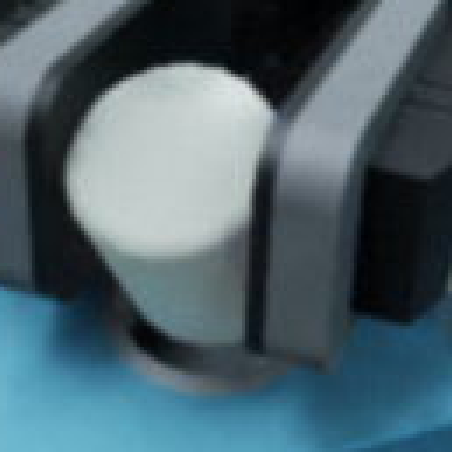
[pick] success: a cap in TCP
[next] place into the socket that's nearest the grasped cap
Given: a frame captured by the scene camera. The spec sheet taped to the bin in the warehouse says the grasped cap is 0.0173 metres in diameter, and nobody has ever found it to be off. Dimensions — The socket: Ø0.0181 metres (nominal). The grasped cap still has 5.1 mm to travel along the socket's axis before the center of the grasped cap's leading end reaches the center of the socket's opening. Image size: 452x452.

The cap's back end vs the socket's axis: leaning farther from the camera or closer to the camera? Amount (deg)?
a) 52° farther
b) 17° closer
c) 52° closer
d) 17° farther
b
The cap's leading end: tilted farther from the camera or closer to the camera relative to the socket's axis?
Farther
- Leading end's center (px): (219, 258)
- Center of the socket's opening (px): (211, 294)
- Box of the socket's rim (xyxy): [116, 222, 303, 375]
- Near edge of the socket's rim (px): (202, 375)
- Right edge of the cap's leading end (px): (310, 259)
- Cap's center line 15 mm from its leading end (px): (187, 189)
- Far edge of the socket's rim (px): (219, 222)
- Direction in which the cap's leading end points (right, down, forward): [0.08, 0.54, 0.84]
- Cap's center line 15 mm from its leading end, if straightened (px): (231, 149)
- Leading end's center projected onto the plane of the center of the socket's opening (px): (215, 291)
